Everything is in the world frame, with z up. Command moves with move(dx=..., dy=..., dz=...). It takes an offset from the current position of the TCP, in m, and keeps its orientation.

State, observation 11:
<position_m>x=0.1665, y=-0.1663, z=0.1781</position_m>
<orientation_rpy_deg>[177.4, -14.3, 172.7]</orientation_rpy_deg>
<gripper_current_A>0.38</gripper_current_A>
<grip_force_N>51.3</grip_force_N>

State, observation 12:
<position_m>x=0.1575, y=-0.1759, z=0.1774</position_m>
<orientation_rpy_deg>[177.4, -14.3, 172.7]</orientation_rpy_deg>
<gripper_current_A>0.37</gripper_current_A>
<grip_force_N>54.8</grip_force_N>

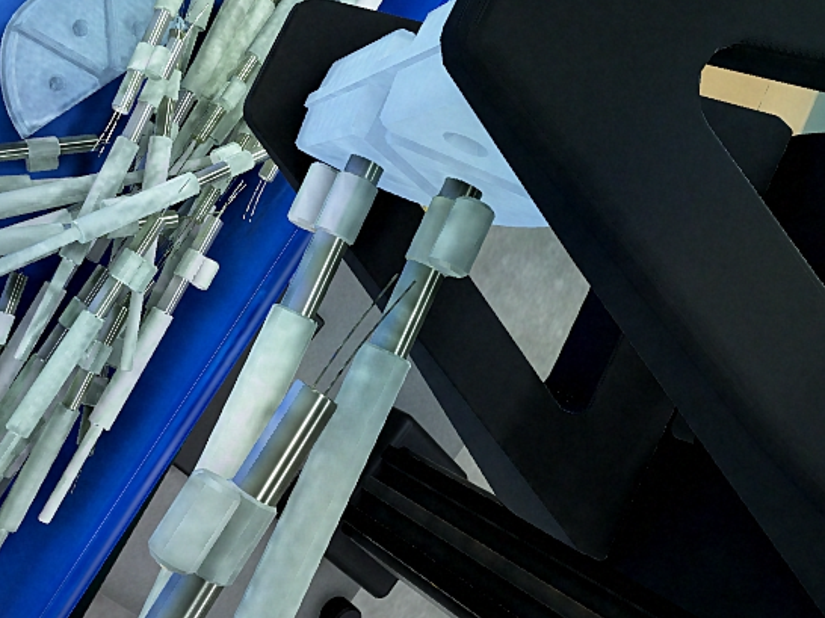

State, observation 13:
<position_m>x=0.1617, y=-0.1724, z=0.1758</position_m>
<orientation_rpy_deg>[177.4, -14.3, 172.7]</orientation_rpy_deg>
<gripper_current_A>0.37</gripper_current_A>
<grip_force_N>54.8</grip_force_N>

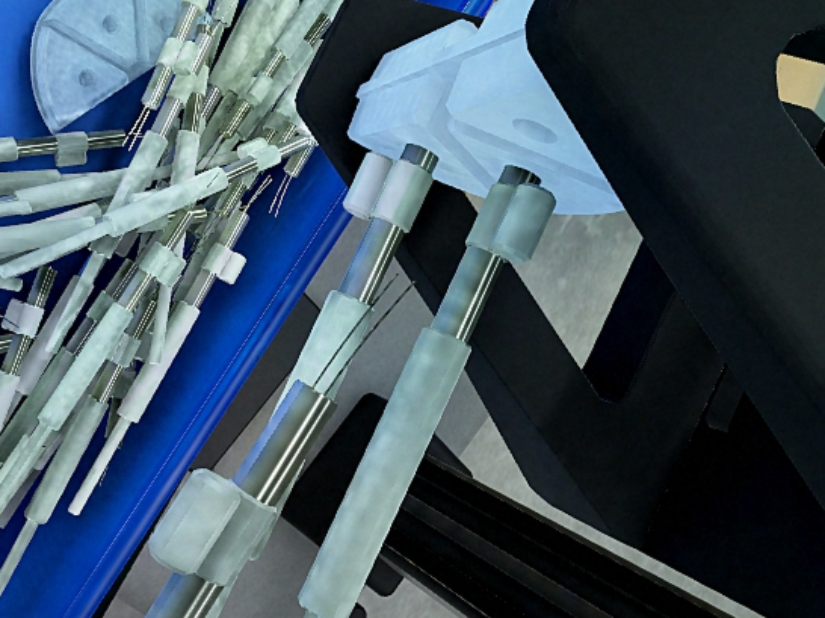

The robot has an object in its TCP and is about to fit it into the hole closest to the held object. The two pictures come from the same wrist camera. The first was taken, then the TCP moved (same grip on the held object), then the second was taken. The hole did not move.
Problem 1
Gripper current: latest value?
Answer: 0.37 A
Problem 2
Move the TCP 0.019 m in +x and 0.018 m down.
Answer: move(dx=0.0190, dy=0.0000, dz=-0.0180)
